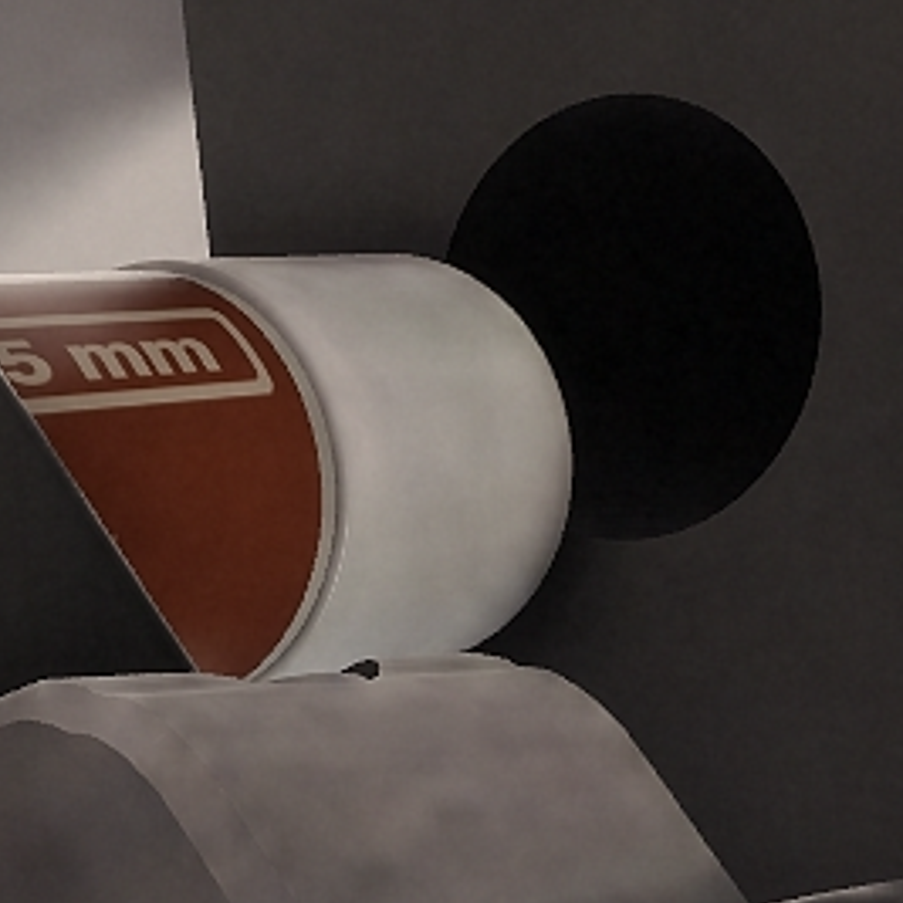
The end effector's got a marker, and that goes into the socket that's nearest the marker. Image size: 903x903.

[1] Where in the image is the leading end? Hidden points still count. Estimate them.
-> x=401, y=457
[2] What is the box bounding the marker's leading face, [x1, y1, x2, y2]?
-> [239, 255, 575, 660]
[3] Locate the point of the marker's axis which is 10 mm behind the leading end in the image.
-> x=266, y=473
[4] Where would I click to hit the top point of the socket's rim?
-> x=628, y=93
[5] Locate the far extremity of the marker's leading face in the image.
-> x=238, y=449
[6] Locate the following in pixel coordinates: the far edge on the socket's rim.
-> x=437, y=312
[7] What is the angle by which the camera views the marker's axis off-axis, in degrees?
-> 34.4
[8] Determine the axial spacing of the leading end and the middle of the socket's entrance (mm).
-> 1
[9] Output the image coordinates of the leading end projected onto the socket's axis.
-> x=607, y=315
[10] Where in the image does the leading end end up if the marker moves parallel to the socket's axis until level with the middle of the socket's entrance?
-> x=415, y=457
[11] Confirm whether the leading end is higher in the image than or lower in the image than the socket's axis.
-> lower
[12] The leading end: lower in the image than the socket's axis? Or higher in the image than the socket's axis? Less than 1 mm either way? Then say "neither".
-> lower
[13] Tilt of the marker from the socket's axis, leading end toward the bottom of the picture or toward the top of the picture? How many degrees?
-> 4.0° up
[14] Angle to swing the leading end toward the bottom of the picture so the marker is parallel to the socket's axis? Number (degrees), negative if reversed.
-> 4.0
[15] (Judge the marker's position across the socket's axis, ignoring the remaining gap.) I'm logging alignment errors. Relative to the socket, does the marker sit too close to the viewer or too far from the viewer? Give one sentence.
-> It sits too far from the viewer.
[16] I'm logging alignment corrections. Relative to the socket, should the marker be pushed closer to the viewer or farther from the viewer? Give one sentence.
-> It should be pushed closer to the viewer.
